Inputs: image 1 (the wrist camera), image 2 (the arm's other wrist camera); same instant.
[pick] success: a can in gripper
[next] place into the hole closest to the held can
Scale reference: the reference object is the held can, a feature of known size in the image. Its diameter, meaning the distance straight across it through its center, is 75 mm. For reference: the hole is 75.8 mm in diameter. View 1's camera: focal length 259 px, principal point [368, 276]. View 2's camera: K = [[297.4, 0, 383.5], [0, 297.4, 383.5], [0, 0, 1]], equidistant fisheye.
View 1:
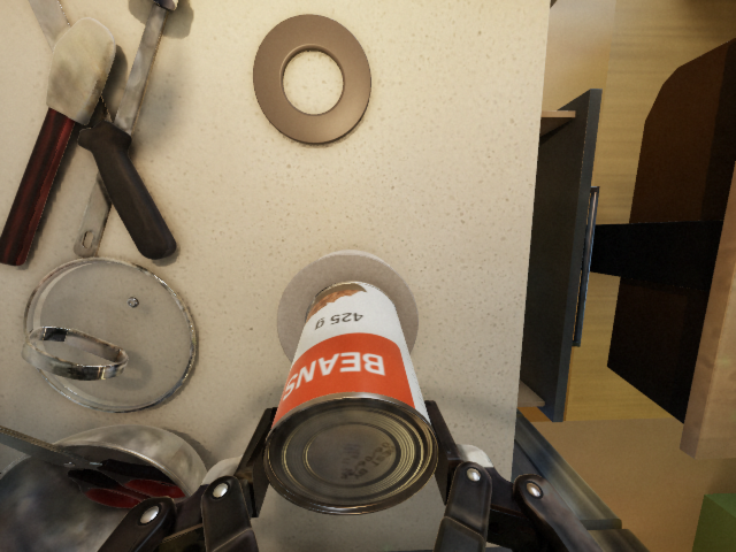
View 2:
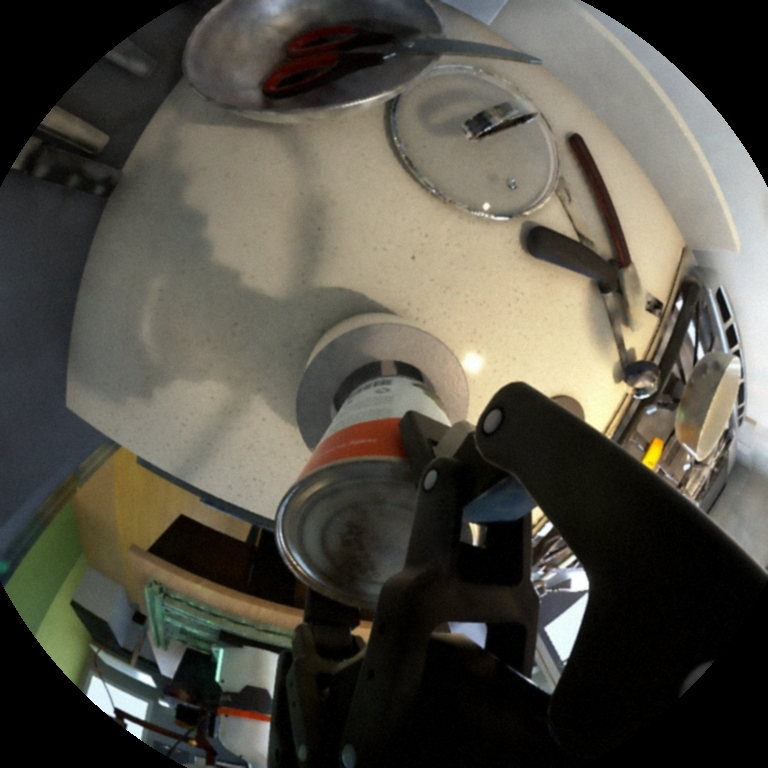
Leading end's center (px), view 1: [353, 322]
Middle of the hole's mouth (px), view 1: [348, 324]
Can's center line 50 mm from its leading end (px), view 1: [352, 364]
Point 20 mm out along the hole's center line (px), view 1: [347, 332]
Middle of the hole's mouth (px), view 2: [386, 412]
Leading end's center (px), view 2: [393, 429]
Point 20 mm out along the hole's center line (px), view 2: [390, 426]
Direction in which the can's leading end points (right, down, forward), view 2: [0.06, -0.24, 0.97]
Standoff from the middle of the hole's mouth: 12.5 mm
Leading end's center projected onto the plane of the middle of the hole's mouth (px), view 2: [390, 421]
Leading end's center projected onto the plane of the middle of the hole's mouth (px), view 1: [353, 317]
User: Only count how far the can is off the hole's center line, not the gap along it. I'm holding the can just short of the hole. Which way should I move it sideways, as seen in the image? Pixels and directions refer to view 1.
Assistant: Left.
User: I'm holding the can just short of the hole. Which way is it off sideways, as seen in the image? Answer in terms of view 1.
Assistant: Right.
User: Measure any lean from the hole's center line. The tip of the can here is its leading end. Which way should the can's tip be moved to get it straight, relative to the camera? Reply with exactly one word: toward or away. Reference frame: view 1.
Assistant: away
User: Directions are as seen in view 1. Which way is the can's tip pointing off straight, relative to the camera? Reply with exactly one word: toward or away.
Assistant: toward
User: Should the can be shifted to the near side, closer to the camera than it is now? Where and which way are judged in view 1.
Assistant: No
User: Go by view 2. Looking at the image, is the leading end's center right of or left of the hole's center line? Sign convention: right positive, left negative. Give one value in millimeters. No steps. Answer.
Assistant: +0.7
